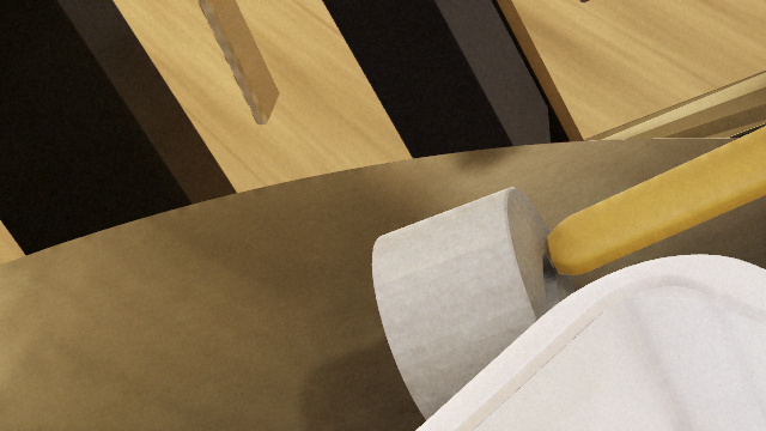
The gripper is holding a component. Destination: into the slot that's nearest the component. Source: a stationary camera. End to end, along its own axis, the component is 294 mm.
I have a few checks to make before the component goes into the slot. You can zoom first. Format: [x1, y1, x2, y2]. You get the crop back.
[466, 90, 766, 390]
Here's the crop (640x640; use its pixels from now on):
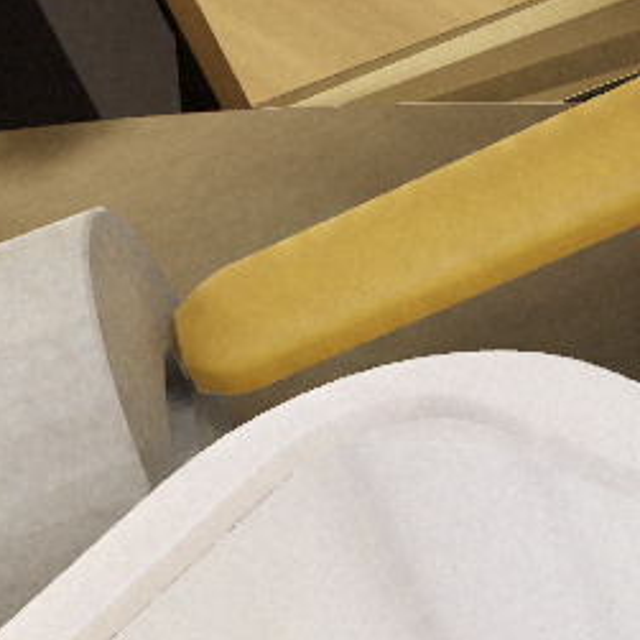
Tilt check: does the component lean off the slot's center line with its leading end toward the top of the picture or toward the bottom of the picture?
down
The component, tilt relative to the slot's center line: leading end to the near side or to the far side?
near side
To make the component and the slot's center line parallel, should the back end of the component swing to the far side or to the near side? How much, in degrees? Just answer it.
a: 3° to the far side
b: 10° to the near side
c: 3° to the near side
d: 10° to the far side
c
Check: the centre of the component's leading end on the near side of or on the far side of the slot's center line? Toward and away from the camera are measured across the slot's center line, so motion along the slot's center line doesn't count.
far side
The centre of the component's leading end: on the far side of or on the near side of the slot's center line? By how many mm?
far side, 7 mm
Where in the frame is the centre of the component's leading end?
(186, 351)
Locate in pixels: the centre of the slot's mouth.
(182, 427)
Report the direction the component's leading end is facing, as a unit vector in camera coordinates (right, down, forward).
[-0.90, 0.38, 0.21]
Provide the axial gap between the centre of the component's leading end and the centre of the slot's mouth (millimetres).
2 mm
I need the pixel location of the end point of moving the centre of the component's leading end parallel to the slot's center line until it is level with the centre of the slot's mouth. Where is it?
(171, 357)
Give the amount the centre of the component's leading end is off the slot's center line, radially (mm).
10 mm
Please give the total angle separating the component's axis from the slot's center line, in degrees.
4°
